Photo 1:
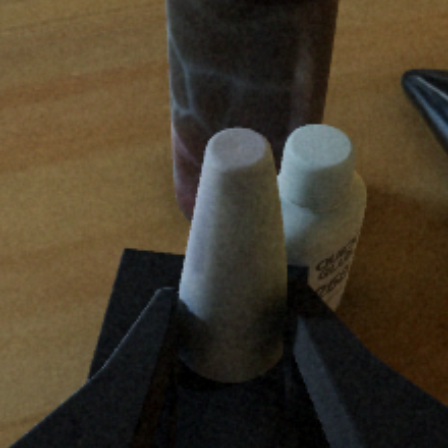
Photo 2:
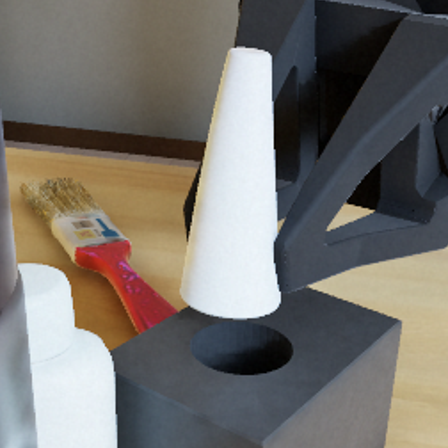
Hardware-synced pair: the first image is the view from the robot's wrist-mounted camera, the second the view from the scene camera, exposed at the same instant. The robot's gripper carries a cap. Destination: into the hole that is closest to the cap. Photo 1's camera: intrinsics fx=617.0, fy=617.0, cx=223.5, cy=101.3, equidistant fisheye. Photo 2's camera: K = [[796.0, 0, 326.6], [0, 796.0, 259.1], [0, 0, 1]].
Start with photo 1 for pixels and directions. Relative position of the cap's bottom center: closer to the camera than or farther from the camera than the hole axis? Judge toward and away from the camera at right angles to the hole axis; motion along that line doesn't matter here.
closer
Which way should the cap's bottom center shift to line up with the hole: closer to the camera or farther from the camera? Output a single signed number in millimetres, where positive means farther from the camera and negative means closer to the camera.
3.0
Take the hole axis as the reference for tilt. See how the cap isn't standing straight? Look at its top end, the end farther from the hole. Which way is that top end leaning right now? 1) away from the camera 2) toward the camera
2
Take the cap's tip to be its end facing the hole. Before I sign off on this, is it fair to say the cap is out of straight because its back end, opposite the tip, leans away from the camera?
No
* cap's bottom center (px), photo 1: [229, 335]
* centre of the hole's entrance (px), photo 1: [204, 346]
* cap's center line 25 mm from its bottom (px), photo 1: [232, 272]
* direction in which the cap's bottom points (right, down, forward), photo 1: [-0.02, 0.74, 0.67]
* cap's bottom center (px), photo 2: [230, 298]
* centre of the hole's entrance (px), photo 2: [241, 346]
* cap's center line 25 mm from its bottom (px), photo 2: [238, 196]
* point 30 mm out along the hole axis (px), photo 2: [246, 228]
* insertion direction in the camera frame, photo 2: [-0.08, 0.90, 0.43]
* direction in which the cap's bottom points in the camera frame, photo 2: [-0.12, 0.93, 0.36]
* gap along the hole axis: 9.8 mm
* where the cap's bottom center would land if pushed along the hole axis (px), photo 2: [228, 335]
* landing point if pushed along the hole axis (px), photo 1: [228, 357]
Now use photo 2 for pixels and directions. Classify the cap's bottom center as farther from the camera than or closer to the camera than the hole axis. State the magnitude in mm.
5.2 mm farther
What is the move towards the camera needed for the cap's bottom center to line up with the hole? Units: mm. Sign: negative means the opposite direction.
5.2
